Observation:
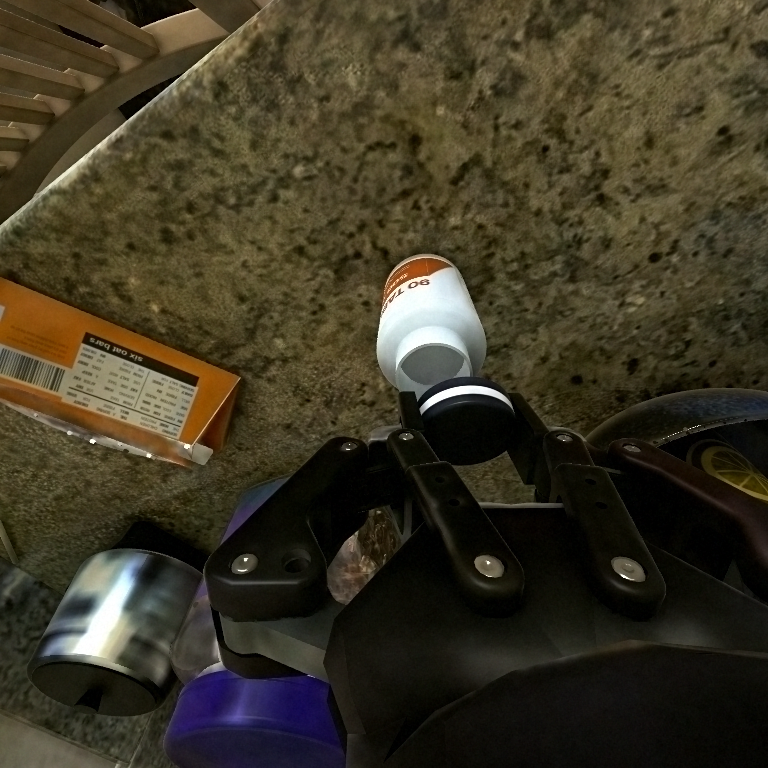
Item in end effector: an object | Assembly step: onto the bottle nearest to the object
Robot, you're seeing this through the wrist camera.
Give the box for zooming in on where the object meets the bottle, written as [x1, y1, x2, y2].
[360, 320, 550, 510]
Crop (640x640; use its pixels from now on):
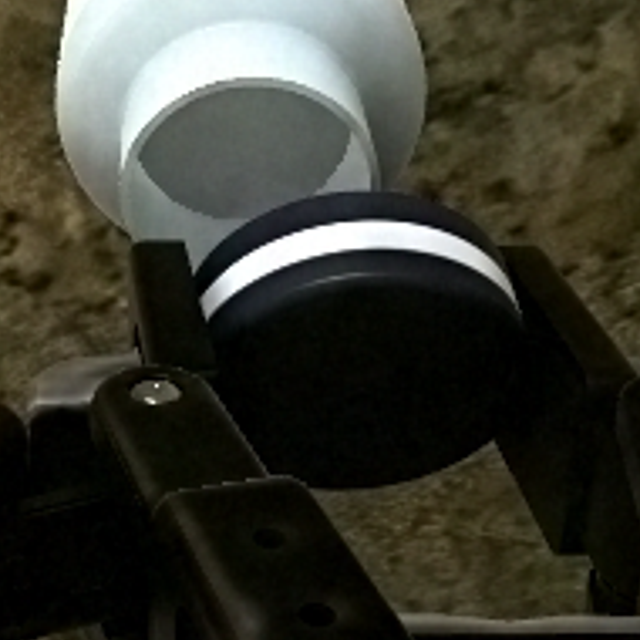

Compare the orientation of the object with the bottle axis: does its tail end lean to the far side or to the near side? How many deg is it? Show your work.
Leading end at x=343, y=305
10 mm back along its center line: x=355, y=367
If it were straight, that would be at x=353, y=355
The difference has a component of 14.0 px to the far side
At about 6.65 px/mm, that's 14.0 / 6.65 = 2.1 mm
Its tail end leans asin(2.1 / 10) = 12° that way, so its leading end points to the near side
So: 12° to the far side

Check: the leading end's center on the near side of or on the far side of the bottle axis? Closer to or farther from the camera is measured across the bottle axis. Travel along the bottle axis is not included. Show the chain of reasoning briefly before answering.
Leading end at x=343, y=305, bottle at x=249, y=193
Gap along the axis ≈ 4.2 mm
Pushed straight on, it lands at x=339, y=286
Its miss has a component of 105.0 px to the far side
Scale that way ≈ 6.72 px/mm
Offset = 105.0 / 6.72 = 15.6 mm
So: far side

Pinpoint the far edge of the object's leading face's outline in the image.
x=356, y=403

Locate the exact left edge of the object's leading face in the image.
x=185, y=328

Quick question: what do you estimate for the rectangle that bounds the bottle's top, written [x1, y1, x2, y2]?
[120, 77, 379, 298]

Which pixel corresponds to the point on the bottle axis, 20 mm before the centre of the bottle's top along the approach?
x=259, y=287

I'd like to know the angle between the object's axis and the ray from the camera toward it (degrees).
49

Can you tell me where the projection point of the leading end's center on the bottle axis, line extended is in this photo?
x=251, y=211
